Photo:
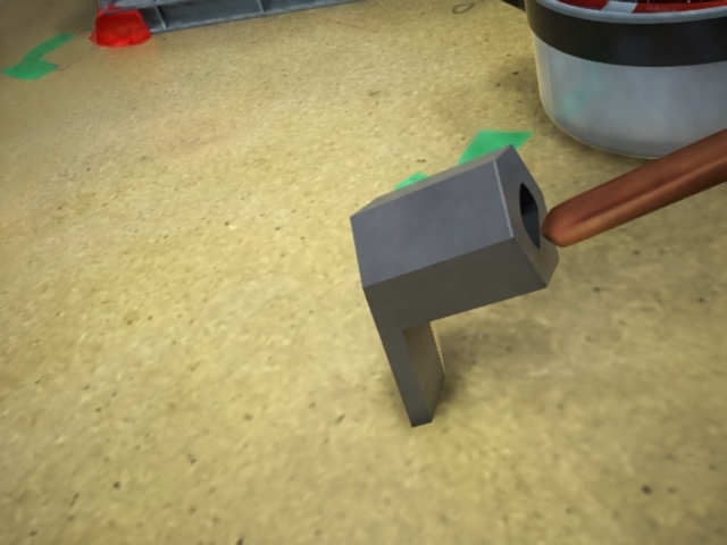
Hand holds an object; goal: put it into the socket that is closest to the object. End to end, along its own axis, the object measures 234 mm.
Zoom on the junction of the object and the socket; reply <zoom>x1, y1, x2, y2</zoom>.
<zoom>477, 80, 727, 330</zoom>
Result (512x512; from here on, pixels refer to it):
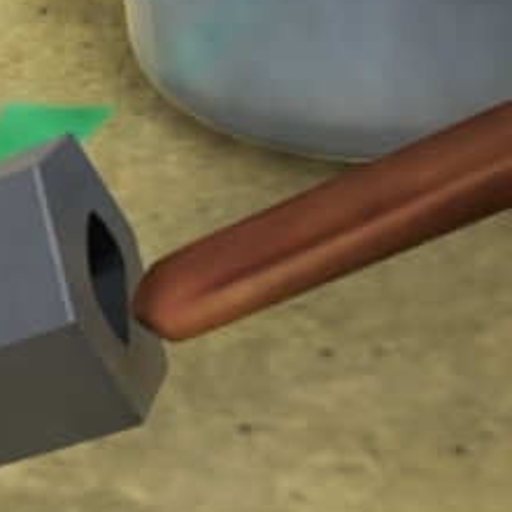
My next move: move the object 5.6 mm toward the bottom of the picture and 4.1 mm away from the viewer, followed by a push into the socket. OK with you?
Not yet. That move goes the wrong way. Tilt the object's tail end 5° toward the bottom of the picture, pivoting on its leading end. Shift the object 5.6 mm toward the top of the picture and 4.1 mm away from the viewer. Then push it straight in.
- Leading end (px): (135, 314)
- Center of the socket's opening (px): (107, 273)
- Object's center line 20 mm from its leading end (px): (301, 241)
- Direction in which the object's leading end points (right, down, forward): [-0.78, 0.37, 0.50]
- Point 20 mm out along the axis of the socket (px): (274, 215)
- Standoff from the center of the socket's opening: 2.6 mm
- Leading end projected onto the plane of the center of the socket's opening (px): (113, 321)
